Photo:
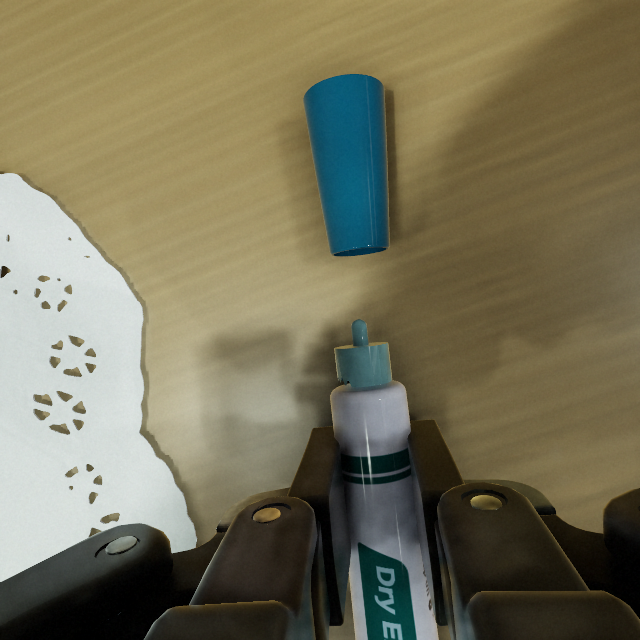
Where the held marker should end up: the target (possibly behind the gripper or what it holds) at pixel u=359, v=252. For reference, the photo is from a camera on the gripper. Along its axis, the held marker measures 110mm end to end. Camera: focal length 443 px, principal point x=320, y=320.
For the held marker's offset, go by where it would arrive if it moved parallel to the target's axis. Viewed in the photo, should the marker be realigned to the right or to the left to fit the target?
Right
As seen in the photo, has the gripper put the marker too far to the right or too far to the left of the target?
It has put it too far to the left.
